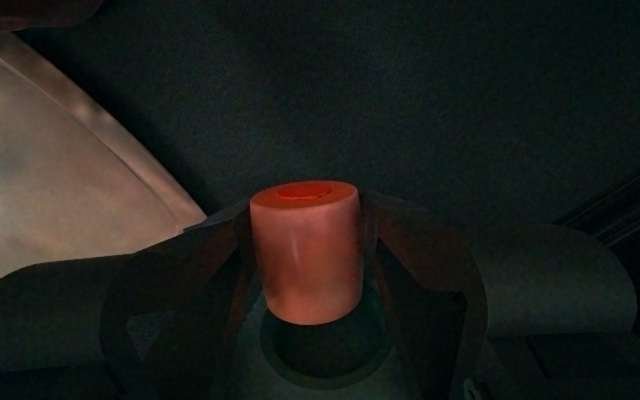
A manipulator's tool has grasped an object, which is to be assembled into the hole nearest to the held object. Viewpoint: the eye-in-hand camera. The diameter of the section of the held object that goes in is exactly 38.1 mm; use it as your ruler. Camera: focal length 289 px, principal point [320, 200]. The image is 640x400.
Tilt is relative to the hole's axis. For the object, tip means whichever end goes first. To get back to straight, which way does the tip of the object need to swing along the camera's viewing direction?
Away from the camera

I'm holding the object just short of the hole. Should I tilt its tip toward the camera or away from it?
Away from the camera.

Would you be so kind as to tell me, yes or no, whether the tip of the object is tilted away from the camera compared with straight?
No

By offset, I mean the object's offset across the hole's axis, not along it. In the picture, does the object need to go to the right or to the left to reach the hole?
It needs to go to the right.

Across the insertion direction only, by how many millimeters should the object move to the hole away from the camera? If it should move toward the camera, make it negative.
-8.6 mm
